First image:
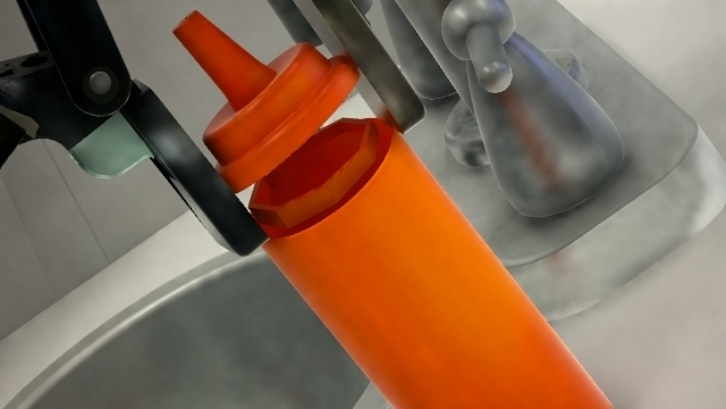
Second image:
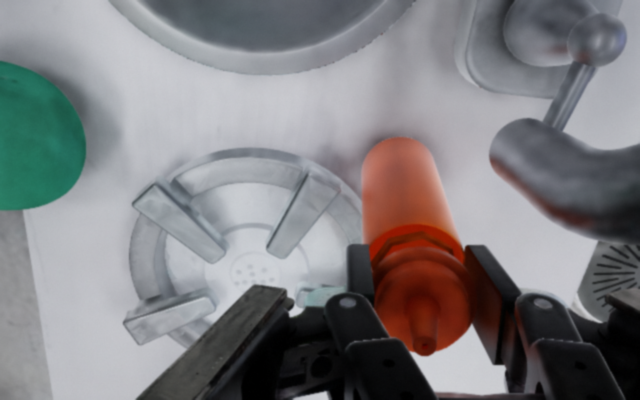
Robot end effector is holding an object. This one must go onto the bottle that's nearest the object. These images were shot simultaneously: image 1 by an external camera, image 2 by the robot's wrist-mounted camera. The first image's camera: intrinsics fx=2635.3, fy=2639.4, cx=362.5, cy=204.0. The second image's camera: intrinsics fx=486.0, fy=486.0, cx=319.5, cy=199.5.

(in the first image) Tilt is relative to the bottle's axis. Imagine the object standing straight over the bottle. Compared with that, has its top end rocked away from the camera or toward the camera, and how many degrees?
Away from the camera, 11 degrees.

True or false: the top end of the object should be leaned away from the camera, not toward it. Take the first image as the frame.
False

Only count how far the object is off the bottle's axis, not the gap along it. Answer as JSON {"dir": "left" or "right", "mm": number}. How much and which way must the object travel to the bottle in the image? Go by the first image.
{"dir": "left", "mm": 1.0}

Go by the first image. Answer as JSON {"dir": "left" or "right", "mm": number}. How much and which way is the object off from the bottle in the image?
{"dir": "right", "mm": 1.0}

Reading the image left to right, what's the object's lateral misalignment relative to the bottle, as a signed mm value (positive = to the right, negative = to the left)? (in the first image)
+1.0 mm

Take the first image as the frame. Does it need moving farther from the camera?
Yes.

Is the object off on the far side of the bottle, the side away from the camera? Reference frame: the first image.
No

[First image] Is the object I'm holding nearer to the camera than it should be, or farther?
It's nearer than it should be.

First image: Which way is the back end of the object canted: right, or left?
It's canted left.

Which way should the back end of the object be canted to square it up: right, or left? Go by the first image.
It should be canted right.

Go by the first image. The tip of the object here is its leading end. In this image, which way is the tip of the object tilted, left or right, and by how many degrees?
Right, 6 degrees
